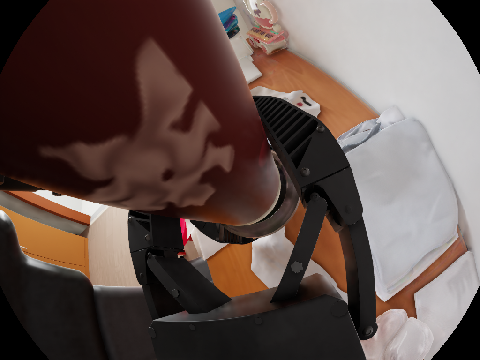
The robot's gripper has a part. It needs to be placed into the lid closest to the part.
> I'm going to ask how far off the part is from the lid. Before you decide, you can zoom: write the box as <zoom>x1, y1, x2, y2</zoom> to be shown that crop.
<zoom>80, 0, 370, 290</zoom>
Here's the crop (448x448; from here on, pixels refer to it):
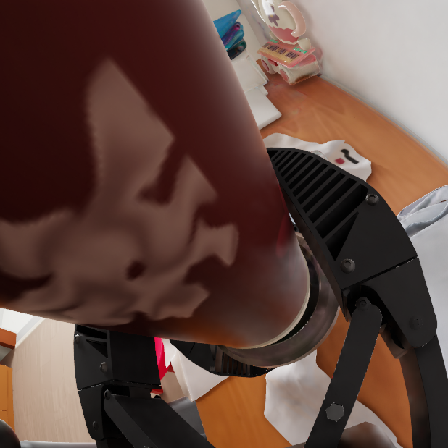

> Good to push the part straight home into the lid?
No. Swing the part's tail end 3 deg left and 4 deg toward the top of the picture, pivoting on its leading end. Move the part 6 mm toward the top of the picture. Then guide it straight in.

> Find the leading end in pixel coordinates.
[252, 289]

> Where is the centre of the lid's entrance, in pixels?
[262, 288]

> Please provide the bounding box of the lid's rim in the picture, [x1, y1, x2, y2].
[212, 238, 320, 347]

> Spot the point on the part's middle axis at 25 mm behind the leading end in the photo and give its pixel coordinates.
[233, 274]

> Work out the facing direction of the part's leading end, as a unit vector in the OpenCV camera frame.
[0.36, 0.32, 0.88]

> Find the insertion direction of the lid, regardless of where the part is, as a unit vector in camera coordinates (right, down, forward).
[0.41, 0.38, 0.83]

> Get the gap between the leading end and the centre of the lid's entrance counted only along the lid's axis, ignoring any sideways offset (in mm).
15

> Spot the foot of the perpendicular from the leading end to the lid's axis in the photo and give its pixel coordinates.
[252, 279]

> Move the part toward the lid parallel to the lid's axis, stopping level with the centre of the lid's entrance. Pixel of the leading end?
[262, 298]
